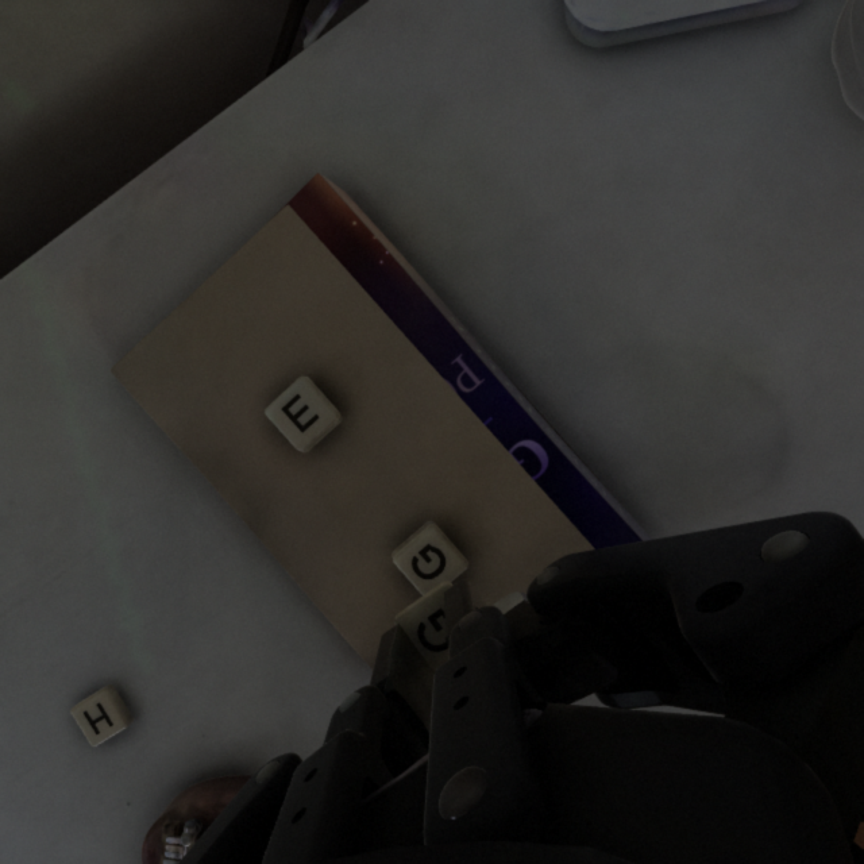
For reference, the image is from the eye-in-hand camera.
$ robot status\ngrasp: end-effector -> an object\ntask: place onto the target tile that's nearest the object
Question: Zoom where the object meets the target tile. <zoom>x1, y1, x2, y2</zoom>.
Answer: <zoom>320, 470, 580, 730</zoom>
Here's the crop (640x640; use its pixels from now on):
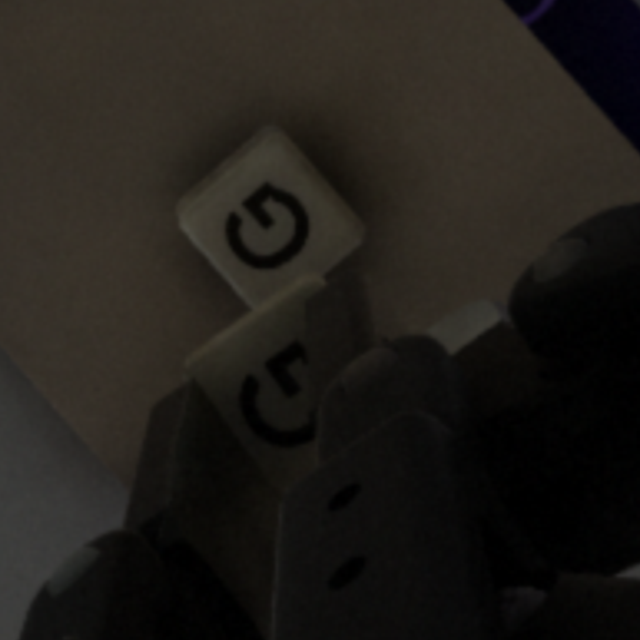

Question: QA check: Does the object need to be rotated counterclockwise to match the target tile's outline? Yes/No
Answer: Yes

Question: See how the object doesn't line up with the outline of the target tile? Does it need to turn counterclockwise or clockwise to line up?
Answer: counterclockwise

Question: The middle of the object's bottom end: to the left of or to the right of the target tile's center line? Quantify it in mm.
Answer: Right, 6.7 mm

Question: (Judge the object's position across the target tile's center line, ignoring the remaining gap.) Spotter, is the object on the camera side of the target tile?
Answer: No

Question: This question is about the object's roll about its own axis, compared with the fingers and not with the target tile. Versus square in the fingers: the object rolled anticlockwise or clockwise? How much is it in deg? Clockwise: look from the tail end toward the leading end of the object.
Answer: 0°

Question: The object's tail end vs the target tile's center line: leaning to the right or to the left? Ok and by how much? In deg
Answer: Right, 4°

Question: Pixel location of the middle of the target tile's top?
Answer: (270, 230)

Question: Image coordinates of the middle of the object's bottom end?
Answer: (295, 379)

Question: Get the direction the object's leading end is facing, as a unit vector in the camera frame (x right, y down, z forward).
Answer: [0.00, -0.03, 1.00]

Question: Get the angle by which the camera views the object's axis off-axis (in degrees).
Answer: 20°

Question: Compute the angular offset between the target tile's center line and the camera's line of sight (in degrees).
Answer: 16°

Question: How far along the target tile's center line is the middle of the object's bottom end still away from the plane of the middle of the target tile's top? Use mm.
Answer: 32.8 mm

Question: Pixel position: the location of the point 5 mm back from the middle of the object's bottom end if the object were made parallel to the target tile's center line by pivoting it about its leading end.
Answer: (293, 396)

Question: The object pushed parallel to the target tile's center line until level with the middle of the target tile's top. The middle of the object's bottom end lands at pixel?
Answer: (307, 291)
